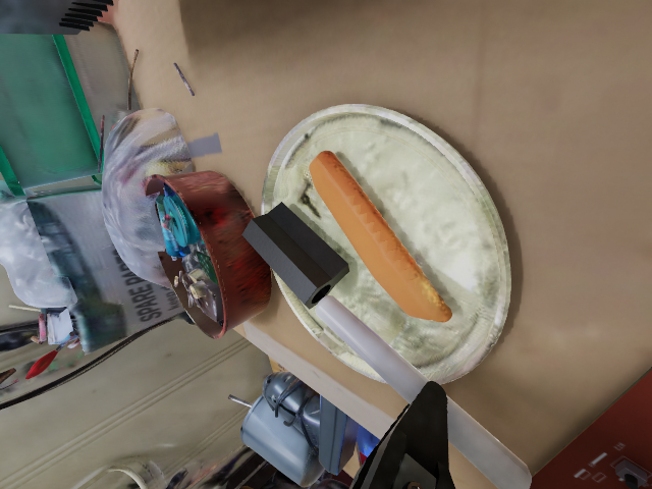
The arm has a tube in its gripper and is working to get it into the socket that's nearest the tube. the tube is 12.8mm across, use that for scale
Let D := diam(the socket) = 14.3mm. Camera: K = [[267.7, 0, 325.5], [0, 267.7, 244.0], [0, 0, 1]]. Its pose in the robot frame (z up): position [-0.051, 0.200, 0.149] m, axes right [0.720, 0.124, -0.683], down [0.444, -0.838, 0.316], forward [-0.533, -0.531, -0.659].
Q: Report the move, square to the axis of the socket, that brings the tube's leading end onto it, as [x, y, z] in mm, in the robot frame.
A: [-0.9, -3.6, -6.2]
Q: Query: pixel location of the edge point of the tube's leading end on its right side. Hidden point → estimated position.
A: [330, 294]
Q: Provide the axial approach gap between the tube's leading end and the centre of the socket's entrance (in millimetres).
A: 5.8
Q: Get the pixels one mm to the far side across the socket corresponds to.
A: 0.5
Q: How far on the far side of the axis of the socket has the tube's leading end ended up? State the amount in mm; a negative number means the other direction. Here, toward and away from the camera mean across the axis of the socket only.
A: -6.7
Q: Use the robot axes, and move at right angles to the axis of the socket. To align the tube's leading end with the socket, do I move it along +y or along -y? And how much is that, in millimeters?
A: 3.6 mm -y
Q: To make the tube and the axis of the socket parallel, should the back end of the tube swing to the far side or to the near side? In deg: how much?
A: 4 degrees to the far side
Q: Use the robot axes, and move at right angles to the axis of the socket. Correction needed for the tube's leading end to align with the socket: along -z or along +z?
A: -z
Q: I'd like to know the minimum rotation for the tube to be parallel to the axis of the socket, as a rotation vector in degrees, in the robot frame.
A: [0, -1, -5]
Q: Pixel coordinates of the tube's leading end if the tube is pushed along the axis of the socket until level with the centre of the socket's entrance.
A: [314, 295]
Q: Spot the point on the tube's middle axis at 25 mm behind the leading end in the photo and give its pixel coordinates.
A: [359, 337]
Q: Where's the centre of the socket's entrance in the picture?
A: [321, 294]
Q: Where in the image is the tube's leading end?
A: [322, 303]
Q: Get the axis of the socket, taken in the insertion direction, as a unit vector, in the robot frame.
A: [-0.97, 0.23, 0.00]
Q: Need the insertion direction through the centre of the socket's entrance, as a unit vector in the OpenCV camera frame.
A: [-0.67, -0.63, 0.40]
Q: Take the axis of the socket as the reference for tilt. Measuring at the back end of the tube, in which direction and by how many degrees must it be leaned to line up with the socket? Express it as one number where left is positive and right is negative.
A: +4°
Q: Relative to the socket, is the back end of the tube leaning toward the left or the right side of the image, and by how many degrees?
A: Toward the right side, 4 degrees
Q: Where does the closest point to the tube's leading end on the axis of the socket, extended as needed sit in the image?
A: [328, 301]
